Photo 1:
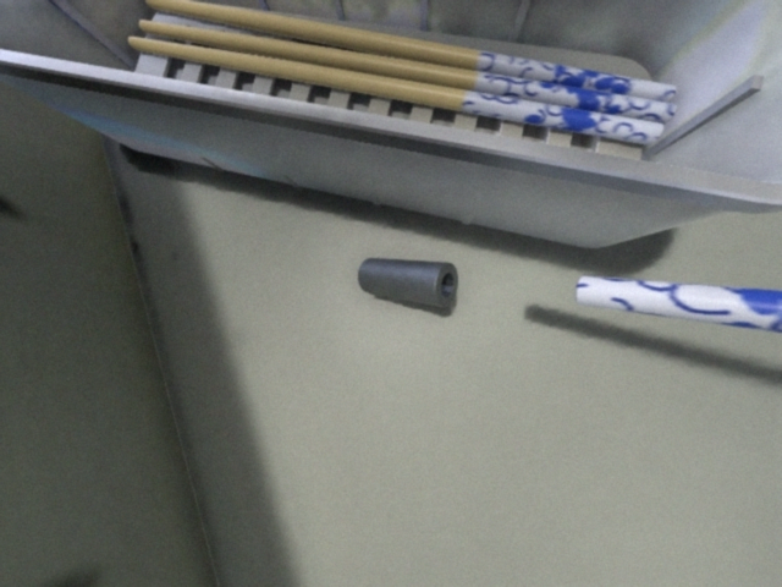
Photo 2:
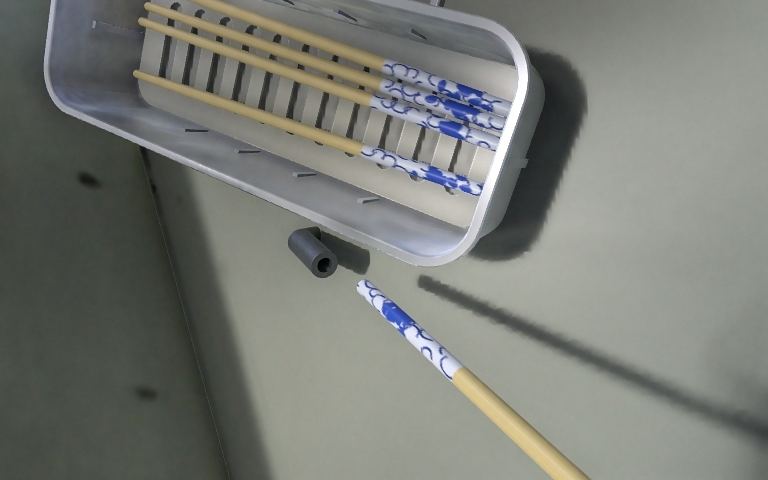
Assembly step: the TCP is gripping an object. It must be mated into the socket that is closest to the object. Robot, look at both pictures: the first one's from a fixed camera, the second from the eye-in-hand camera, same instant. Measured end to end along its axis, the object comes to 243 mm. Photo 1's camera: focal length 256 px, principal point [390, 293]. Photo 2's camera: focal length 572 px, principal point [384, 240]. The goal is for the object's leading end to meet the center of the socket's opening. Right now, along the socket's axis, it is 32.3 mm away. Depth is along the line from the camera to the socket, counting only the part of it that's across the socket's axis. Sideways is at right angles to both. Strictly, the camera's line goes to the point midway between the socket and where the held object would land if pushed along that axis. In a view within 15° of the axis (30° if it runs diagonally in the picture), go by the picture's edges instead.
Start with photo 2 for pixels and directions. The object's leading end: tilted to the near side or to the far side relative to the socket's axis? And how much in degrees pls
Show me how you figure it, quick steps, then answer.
If it were straight, the object would be seen about 36° from end-on
It's seen about 37° from end-on
Its tail end leans 37 - 36 = 1° to the far side, so its leading end points to the near side
Answer: near side, 1°
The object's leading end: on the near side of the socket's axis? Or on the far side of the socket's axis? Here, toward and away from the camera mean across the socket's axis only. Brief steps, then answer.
Photo 2: leading end at [363, 285], socket at [324, 265]
Photo 1: leading end at [576, 289], socket at [447, 285]
Let g be the gap along the axis, d the offset away from photo 2's camera, and s the offset downward in photo 2
s ≈ -5.4 mm
In photo 2 it looks 18.5 mm out along the axis: 0.53 g + 0.85 d + 0.02 s = 18.5
In photo 1 it looks 30.7 mm out along the axis: 0.88 g + 0.35 d - 0.33 s = 30.7
Solving: g = 32.1 mm, d = 1.9 mm
Answer: far side
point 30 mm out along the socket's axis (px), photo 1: [560, 299]
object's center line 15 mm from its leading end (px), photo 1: [664, 299]
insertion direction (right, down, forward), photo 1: [-0.75, -0.13, 0.65]
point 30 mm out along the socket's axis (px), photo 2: [350, 290]
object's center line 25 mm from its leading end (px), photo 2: [389, 310]
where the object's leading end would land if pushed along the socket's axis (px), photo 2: [334, 259]
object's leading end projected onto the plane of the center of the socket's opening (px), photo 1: [456, 277]
